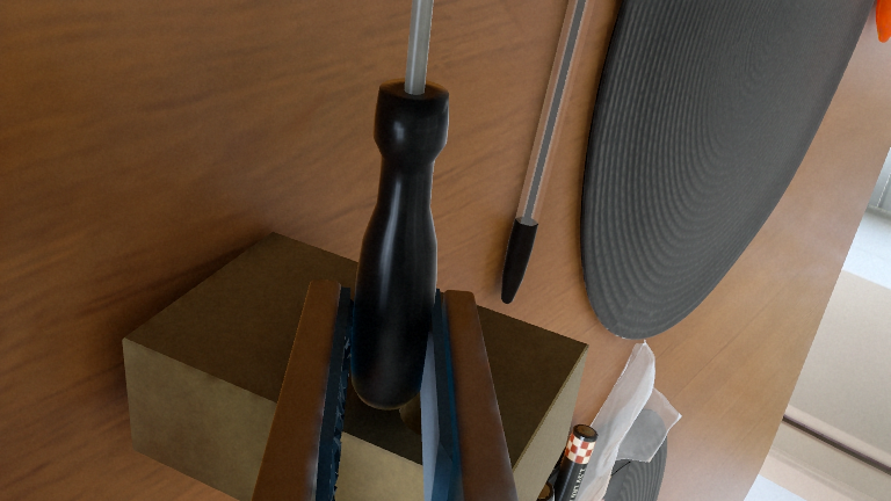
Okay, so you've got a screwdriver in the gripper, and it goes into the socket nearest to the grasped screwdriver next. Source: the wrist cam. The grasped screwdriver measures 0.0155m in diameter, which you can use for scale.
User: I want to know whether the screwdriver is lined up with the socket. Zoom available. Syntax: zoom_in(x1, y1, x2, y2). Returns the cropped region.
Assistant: zoom_in(130, 80, 510, 460)
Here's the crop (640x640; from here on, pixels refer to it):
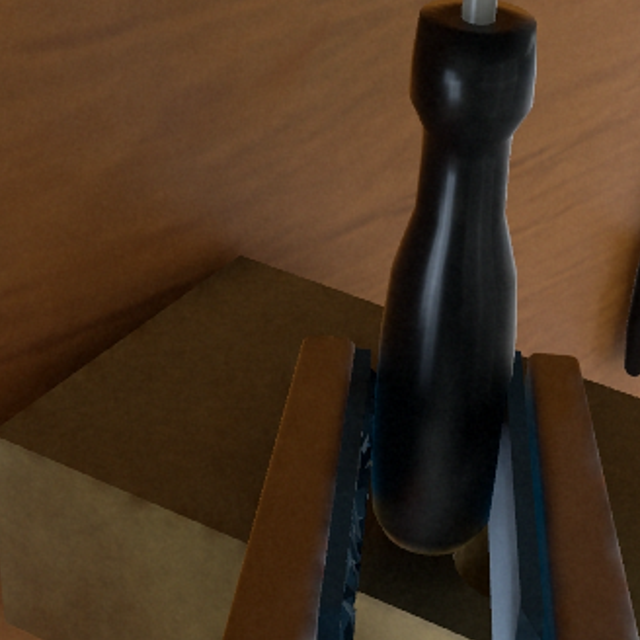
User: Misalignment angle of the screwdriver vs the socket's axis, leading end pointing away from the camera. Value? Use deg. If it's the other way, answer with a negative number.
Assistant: -1
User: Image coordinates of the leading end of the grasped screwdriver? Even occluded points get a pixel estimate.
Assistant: [429, 530]
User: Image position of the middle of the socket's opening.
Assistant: [519, 559]
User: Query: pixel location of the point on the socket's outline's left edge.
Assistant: [453, 552]
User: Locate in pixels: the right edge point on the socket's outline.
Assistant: [585, 566]
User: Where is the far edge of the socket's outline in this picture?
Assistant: [522, 516]
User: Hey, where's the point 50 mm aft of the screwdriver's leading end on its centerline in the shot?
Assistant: [464, 161]
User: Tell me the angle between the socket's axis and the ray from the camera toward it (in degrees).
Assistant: 49°
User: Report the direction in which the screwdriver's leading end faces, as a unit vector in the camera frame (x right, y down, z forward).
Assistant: [-0.11, 0.86, 0.50]
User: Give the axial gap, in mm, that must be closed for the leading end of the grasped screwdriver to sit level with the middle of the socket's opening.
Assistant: 2.8 mm
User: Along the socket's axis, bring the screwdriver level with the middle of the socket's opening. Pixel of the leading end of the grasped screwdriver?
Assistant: [428, 548]
